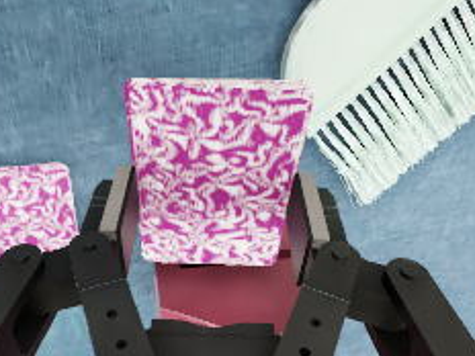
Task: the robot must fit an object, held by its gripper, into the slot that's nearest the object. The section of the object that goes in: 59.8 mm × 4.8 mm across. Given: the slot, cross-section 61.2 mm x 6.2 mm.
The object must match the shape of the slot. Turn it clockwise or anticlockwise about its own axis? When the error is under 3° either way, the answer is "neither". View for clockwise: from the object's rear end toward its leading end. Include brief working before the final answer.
Across its leading end, its midline runs from (147, 258) to (272, 262)
Matched to the slot, that would run from (147, 267) to (270, 253)
So it's rolled about 10° clockwise
So: Anticlockwise
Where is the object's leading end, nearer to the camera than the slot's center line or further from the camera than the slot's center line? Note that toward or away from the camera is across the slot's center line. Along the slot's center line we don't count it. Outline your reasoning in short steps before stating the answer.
Leading end at (209, 260), slot at (241, 258)
Gap along the axis ≈ 10.1 mm
Pushed straight in, it lands at (208, 275)
Its miss has a component of 20.3 px nearer to the camera
Scale that way ≈ 1.55 px/mm
Offset = 20.3 / 1.55 = 13.1 mm
So: Nearer
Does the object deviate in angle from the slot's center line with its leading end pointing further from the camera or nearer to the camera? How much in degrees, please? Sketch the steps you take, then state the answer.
Leading end at (209, 260)
50 mm back along its center line: (214, 176)
If it were straight, that would be at (215, 168)
The difference has a component of 7.5 px nearer to the camera
At about 1.57 px/mm, that's 7.5 / 1.57 = 4.8 mm
Its rear end leans asin(4.8 / 50) = 6° that way, so its leading end points further from the camera
So: Further, 6°
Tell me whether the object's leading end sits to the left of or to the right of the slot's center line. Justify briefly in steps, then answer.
Leading end at (209, 260), slot at (241, 258)
Gap along the axis ≈ 10.1 mm
Pushed straight in, it lands at (208, 275)
Its miss has a component of 31.4 px to the left
Scale that way ≈ 2.12 px/mm
Offset = 31.4 / 2.12 = 14.8 mm
So: Left
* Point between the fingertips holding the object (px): (213, 193)
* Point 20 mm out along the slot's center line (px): (245, 227)
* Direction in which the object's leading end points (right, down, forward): [-0.02, 0.68, 0.74]
